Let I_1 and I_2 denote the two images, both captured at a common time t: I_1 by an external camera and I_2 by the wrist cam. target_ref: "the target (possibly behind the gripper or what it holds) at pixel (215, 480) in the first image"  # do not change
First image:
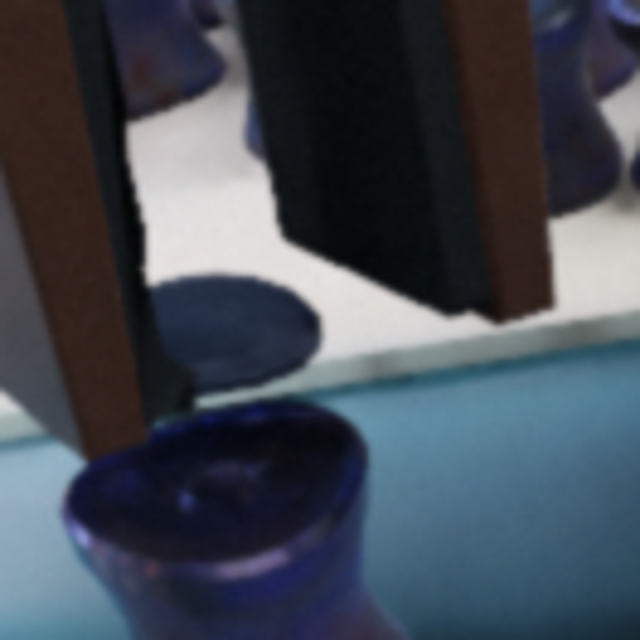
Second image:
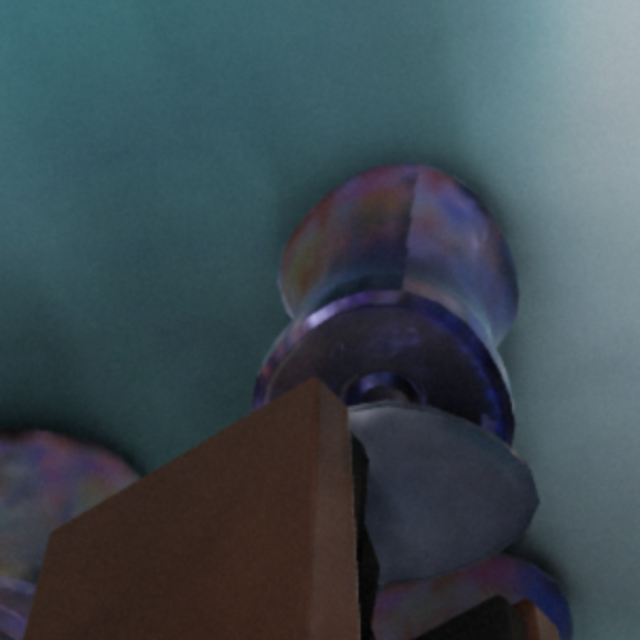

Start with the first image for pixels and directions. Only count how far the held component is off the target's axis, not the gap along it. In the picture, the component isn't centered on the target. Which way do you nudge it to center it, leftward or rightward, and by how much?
Leftward, 0.6 mm
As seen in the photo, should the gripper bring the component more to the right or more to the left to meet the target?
It should bring it more to the left.
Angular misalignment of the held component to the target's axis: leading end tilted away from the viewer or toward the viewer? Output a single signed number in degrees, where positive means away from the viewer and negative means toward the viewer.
-4
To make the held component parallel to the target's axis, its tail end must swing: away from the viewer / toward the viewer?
toward
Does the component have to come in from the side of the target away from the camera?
Yes
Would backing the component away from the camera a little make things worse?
Yes
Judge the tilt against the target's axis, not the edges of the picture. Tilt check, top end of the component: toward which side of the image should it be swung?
Left
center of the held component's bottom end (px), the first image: (190, 344)
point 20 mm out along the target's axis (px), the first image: (154, 237)
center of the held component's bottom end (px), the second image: (408, 490)
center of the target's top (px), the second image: (383, 408)
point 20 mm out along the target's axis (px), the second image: (362, 585)
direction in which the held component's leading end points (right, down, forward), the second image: [0.03, -0.49, 0.87]
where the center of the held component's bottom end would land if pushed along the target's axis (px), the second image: (416, 408)
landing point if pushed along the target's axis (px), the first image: (219, 459)
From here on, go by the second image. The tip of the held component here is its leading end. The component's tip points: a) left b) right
a
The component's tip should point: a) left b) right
b
